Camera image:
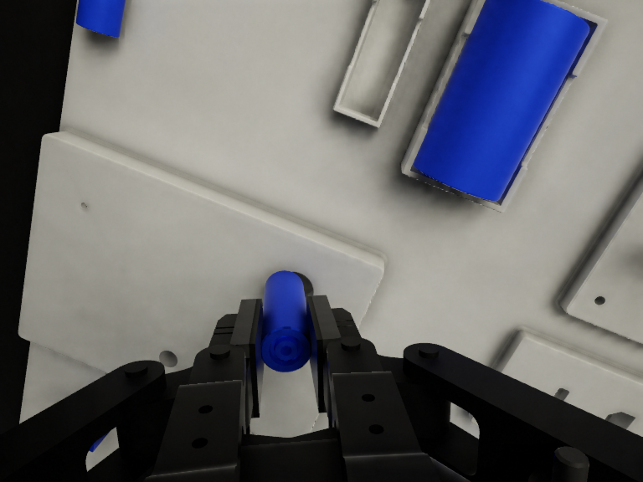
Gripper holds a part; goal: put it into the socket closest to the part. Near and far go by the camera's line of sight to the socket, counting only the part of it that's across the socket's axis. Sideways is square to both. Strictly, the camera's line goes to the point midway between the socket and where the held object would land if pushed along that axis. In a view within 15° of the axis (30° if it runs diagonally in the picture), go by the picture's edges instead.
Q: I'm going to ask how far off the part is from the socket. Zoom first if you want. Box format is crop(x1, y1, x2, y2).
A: crop(170, 200, 340, 370)
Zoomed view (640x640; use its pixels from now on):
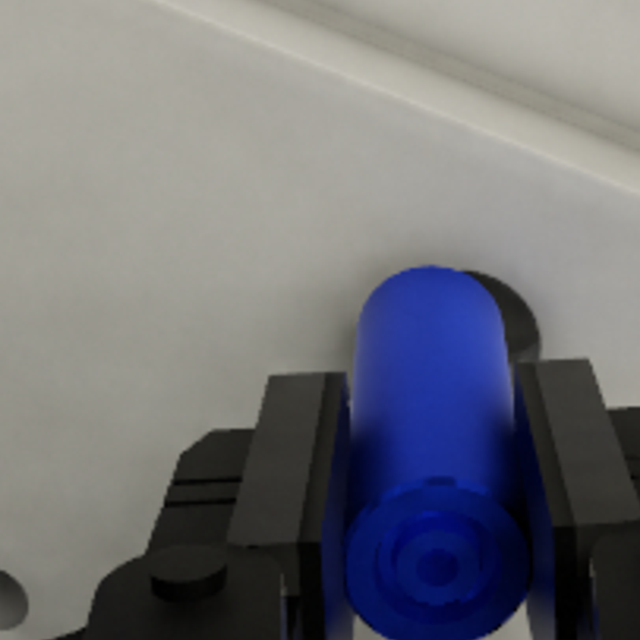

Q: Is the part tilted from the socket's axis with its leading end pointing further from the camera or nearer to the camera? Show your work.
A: Leading end at [430, 332]
30 mm back along its center line: [434, 459]
If it were straight, that would be at [356, 469]
The difference has a component of 38.4 px nearer to the camera
At about 9.2 px/mm, that's 38.4 / 9.2 = 4.2 mm
Its rear end leans asin(4.2 / 30) = 8° that way, so its leading end points further from the camera
So: Further

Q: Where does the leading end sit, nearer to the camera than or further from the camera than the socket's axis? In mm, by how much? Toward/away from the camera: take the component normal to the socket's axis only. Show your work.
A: Leading end at [430, 332], socket at [465, 340]
Gap along the axis ≈ 3.0 mm
Pushed straight in, it lands at [436, 321]
Its miss has a component of 3.8 px nearer to the camera
Scale that way ≈ 7.96 px/mm
Offset = 3.8 / 7.96 = 0.5 mm
So: Nearer, 0.5 mm

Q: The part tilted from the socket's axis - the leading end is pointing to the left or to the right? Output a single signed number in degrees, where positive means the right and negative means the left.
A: -12

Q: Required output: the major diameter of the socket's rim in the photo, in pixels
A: 151 px

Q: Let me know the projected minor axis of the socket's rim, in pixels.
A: 131 px

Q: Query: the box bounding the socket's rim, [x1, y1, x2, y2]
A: [392, 271, 539, 408]

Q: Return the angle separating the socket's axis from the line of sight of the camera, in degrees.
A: 28 deg

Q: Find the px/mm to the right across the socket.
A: 8.9

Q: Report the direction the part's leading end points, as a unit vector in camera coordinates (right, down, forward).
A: [-0.09, -0.29, 0.95]

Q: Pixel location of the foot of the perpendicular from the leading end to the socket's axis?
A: [459, 352]

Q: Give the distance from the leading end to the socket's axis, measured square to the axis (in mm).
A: 3.9 mm
